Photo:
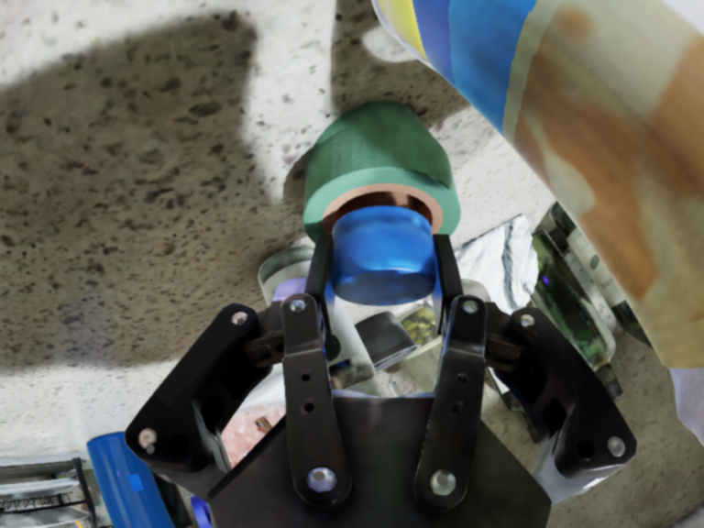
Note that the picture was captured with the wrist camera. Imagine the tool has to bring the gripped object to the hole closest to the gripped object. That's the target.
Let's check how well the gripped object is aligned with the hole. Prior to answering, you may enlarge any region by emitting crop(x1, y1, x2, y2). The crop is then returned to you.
crop(280, 140, 460, 320)
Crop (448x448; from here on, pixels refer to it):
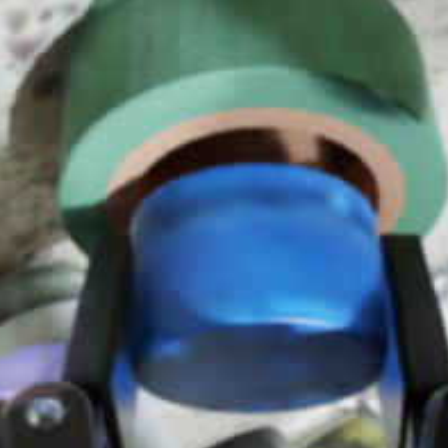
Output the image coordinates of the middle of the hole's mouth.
(255, 210)
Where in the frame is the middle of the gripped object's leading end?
(252, 226)
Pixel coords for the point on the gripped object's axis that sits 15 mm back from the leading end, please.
(256, 308)
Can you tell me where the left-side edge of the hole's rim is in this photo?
(130, 219)
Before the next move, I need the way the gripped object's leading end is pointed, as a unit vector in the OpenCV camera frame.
[0.00, -0.91, 0.41]
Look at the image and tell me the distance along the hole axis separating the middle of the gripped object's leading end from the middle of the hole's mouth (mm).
3.1
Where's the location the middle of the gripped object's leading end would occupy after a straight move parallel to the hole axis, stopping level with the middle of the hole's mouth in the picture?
(251, 211)
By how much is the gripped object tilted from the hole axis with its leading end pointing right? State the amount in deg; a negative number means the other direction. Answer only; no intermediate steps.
+1
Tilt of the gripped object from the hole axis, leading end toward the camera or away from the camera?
Toward
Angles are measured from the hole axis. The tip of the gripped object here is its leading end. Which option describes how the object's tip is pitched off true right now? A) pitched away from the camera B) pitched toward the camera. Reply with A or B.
B
